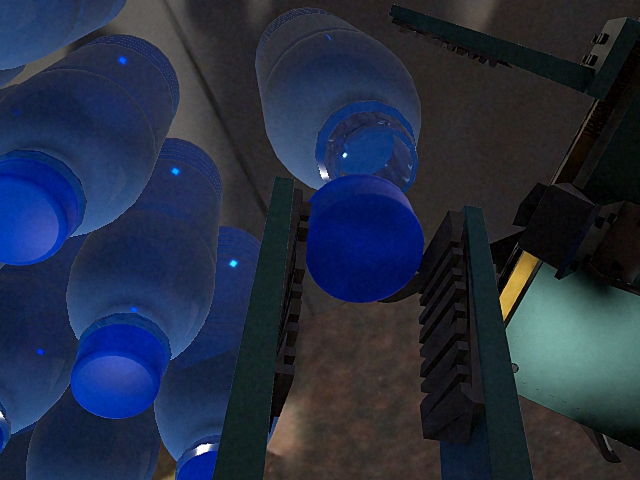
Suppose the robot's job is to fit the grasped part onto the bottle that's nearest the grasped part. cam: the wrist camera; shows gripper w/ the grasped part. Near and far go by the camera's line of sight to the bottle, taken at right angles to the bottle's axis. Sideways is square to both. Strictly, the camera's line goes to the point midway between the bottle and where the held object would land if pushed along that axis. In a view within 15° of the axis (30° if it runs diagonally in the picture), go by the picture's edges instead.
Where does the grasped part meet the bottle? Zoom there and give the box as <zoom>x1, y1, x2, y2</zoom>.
<zoom>200, 50, 480, 330</zoom>
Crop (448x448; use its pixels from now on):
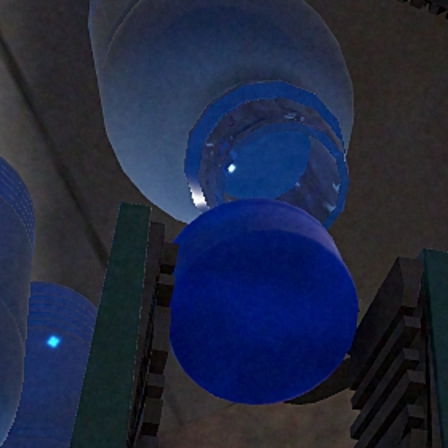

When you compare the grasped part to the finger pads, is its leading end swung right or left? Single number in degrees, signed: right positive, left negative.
-4

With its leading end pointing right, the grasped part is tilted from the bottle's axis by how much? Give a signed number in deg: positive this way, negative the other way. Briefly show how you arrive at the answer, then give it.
Leading end at (250, 286)
10 mm back along its center line: (261, 314)
If it were straight, that would be at (262, 313)
The difference has a component of 1.3 px left
At about 6.8 px/mm, that's 1.3 / 6.8 = 0.2 mm
Its rear end leans asin(0.2 / 10) = 1° that way, so its leading end points right
Answer: 1

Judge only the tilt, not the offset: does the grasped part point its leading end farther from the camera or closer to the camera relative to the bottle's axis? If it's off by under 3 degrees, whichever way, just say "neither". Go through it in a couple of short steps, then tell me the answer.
If it were straight, the grasped part would be seen about 26° from end-on
It's seen about 27° from end-on
Its rear end leans 27 - 26 = 1° farther from the camera, so its leading end points closer to the camera
Answer: neither

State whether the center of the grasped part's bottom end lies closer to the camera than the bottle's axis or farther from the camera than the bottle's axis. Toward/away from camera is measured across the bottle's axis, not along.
Farther

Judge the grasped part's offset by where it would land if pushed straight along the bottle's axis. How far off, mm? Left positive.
12.4 mm

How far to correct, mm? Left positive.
-12.4 mm
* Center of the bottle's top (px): (283, 188)
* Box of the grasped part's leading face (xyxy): [158, 198, 341, 366]
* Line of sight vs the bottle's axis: 22 degrees

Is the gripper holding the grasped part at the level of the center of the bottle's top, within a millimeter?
No
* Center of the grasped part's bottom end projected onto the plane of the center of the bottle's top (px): (225, 229)
